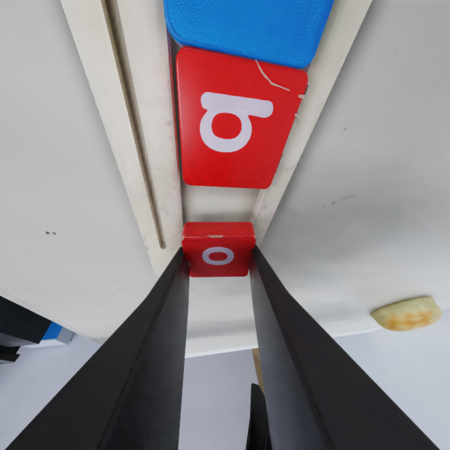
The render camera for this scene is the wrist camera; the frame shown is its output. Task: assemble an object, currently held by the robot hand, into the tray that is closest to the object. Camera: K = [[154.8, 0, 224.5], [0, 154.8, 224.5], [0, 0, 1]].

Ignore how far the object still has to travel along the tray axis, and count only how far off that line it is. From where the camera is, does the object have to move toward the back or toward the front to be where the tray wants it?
front

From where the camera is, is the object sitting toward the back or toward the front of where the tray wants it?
back

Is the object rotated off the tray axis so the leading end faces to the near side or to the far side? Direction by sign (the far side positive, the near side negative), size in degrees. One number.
3

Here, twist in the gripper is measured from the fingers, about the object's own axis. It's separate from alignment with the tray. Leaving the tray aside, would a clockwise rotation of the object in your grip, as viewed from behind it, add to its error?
Yes

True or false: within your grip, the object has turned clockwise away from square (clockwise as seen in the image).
True

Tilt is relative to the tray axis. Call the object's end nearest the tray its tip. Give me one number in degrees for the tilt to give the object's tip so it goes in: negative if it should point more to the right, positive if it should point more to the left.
+5°

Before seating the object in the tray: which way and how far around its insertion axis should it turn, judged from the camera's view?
clockwise 6°

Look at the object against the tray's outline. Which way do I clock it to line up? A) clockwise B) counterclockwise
A

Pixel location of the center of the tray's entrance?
[216, 238]

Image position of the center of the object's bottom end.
[218, 244]

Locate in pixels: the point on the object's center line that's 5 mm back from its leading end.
[218, 252]

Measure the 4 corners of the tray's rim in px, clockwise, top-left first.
[177, 173], [269, 179], [236, 271], [185, 273]

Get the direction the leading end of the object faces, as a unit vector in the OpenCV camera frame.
[-0.04, -0.67, 0.74]

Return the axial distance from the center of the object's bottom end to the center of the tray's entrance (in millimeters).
2.8

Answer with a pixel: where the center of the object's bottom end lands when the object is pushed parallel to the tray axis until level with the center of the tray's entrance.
[218, 240]

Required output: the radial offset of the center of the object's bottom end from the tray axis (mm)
1.8
